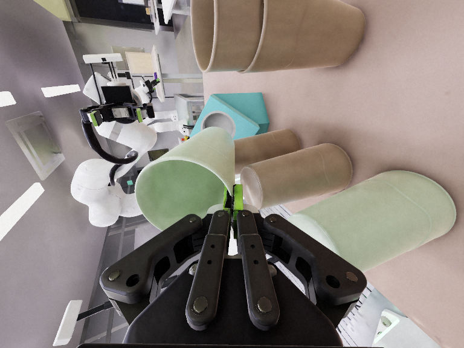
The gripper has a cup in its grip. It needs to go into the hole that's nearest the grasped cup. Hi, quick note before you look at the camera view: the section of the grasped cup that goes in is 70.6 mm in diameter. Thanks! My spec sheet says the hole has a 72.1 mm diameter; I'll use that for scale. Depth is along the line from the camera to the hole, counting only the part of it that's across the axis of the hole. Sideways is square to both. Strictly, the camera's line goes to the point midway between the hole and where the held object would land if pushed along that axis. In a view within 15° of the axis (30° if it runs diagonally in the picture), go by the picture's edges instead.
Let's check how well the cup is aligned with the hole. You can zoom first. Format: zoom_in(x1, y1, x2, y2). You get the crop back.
zoom_in(150, 70, 310, 230)
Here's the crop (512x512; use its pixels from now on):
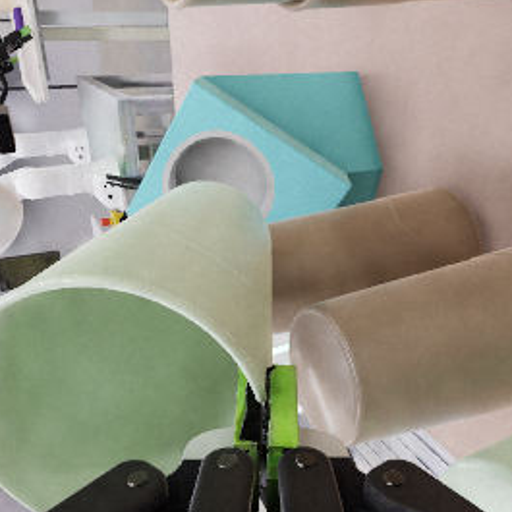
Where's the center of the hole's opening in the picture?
(218, 189)
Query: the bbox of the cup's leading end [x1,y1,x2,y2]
[148, 180, 270, 299]
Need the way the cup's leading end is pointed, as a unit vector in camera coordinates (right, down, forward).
[0.08, -0.46, 0.88]
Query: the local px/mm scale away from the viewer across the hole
1.4
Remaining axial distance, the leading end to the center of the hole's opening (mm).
Hard to tell at this size: probably 91 to 133 mm. A closer look would settle it.
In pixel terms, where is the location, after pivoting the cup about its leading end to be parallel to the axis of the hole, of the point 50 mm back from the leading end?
(196, 281)
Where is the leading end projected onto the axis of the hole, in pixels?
(197, 246)
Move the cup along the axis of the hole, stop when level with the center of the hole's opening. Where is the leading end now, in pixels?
(227, 186)
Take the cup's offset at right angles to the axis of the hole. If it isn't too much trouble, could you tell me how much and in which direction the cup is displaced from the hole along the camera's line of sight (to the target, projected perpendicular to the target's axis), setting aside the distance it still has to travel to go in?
4 mm toward the camera
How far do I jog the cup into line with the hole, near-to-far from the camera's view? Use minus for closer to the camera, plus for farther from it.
+4 mm
